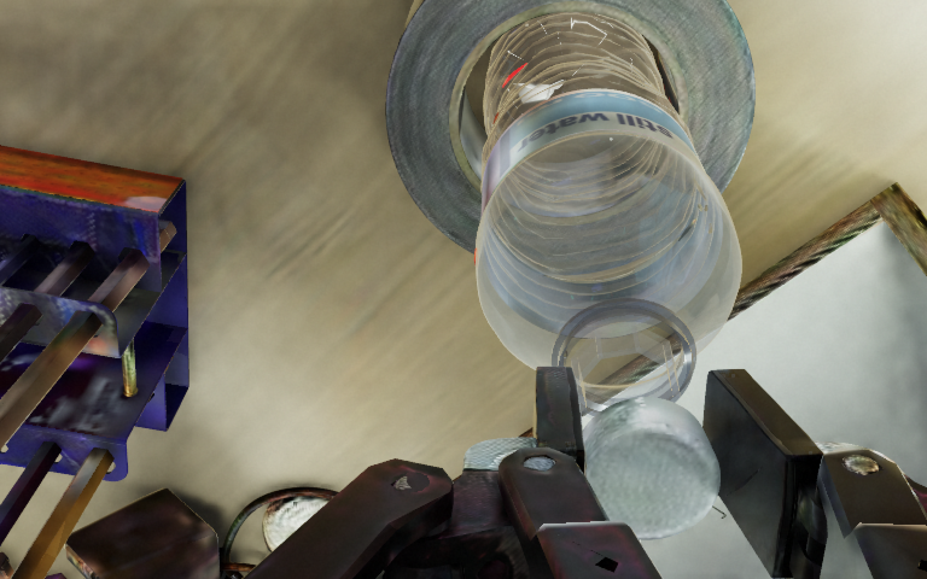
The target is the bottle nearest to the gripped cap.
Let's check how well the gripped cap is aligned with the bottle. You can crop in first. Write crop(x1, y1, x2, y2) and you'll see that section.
crop(510, 290, 740, 520)
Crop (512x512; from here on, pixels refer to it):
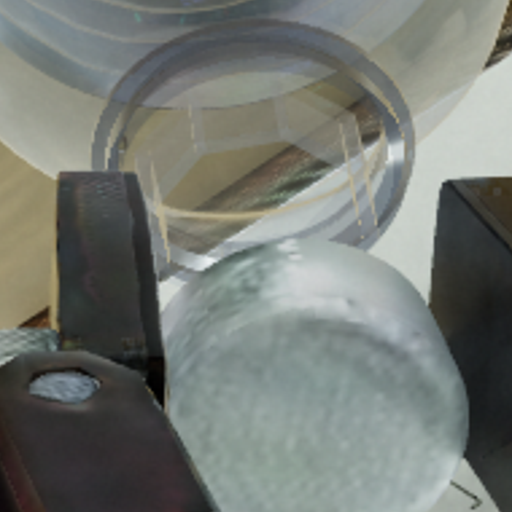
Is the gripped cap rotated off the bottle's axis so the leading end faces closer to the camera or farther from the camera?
Farther
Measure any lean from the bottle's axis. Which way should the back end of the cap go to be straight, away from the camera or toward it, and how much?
Away from the camera, 6 degrees.
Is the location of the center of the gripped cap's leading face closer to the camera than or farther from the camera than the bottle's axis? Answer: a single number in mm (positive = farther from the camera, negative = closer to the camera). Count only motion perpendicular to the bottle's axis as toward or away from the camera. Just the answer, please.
9
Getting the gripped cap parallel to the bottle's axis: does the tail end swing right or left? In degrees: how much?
Left, 5 degrees
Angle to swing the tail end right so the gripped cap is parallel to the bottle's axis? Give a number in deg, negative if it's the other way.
-5
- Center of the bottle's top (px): (258, 223)
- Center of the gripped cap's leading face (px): (291, 365)
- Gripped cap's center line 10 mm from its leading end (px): (314, 439)
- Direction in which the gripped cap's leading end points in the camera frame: [0.00, -0.44, 0.90]
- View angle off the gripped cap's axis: 38 degrees
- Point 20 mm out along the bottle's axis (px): (285, 384)
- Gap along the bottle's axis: 8 mm
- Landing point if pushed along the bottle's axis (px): (280, 301)
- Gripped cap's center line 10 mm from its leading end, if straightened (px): (306, 450)
